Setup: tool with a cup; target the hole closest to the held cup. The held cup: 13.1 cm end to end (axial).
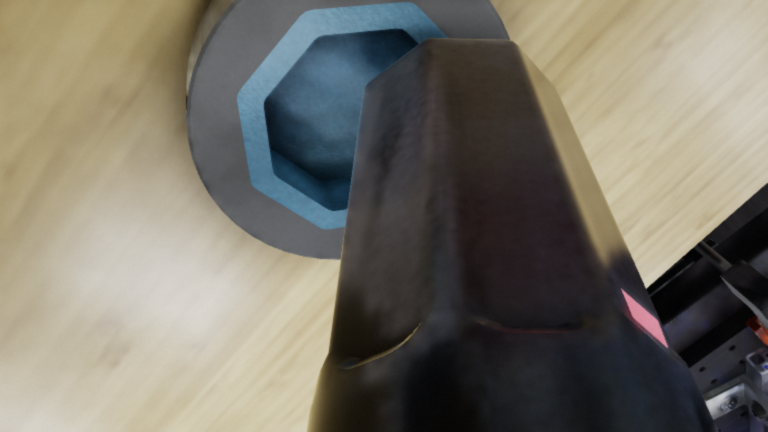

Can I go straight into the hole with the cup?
Not yet. Tilt the cup's tail end 13.5° right and 18.6° up in the image, pivoting on its leading end. Move the cup 23 mm left and 6 mm down in the image. Then slide it straight in.
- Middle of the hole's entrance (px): (363, 127)
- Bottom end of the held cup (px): (455, 114)
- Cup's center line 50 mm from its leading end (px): (477, 273)
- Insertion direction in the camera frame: [-0.27, -0.55, 0.79]
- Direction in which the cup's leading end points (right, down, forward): [-0.02, -0.80, 0.60]
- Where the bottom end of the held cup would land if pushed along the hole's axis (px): (441, 99)
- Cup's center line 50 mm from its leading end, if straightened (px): (546, 215)
